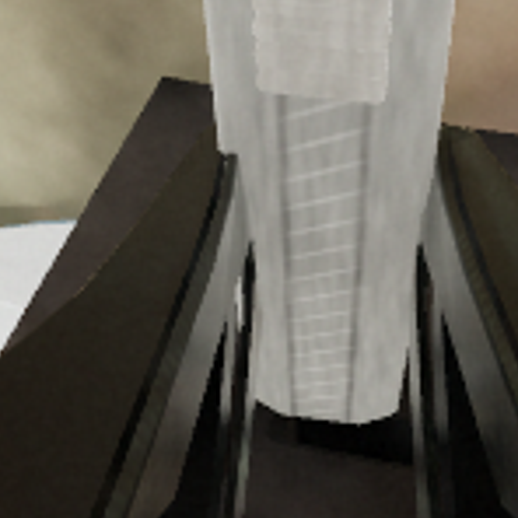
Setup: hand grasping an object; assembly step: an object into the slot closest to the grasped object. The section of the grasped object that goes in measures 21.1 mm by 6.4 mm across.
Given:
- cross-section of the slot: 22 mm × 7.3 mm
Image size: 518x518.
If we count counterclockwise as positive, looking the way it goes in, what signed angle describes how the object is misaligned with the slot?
6°
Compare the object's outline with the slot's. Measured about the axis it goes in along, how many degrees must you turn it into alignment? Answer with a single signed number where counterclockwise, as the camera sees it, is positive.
-6 degrees
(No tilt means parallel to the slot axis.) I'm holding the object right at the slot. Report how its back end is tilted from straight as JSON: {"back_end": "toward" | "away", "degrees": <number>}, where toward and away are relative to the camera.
{"back_end": "toward", "degrees": 4}
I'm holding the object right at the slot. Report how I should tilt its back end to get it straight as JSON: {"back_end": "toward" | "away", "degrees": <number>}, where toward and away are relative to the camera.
{"back_end": "away", "degrees": 4}
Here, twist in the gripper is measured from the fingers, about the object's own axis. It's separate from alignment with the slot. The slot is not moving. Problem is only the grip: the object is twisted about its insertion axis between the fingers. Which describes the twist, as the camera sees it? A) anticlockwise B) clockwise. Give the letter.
B
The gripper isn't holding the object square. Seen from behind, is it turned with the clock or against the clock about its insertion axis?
It's turned with the clock.
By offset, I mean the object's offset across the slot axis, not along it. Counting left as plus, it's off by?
5.8 mm
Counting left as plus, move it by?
-5.8 mm
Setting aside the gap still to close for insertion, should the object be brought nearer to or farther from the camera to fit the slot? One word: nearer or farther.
nearer
